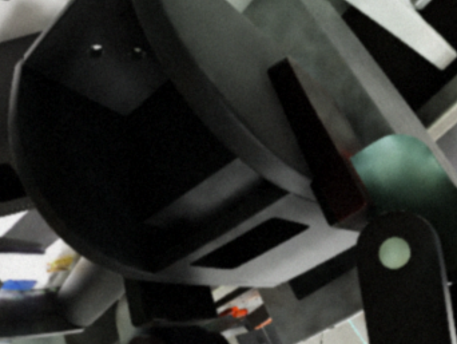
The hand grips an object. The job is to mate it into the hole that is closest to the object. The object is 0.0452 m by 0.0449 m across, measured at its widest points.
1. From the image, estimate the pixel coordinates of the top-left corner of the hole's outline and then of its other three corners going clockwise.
[242, 185], [330, 103], [410, 230], [298, 301]
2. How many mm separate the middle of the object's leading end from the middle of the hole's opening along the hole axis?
7 mm
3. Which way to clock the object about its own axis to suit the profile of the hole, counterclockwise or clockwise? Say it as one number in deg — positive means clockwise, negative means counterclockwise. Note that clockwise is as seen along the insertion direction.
-2
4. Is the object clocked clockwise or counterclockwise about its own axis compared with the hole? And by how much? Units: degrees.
Clockwise, 2°
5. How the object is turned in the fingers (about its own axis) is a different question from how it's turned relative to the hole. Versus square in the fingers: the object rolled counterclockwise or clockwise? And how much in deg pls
0°
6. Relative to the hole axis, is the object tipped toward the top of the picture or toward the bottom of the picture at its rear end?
Up
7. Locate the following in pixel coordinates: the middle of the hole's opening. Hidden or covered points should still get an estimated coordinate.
[313, 206]
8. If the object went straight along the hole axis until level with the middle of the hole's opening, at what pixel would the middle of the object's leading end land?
[317, 191]
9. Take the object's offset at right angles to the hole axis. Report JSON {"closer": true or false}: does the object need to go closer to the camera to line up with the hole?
{"closer": false}
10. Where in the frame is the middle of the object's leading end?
[304, 191]
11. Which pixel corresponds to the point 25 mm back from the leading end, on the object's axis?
[258, 172]
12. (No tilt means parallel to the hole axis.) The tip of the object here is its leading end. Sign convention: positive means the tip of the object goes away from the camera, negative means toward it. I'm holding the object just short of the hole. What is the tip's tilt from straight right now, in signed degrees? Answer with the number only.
8
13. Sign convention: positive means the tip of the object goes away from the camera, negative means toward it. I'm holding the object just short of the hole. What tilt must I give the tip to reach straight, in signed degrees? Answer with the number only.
-8
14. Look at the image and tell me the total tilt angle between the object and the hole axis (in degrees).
14°
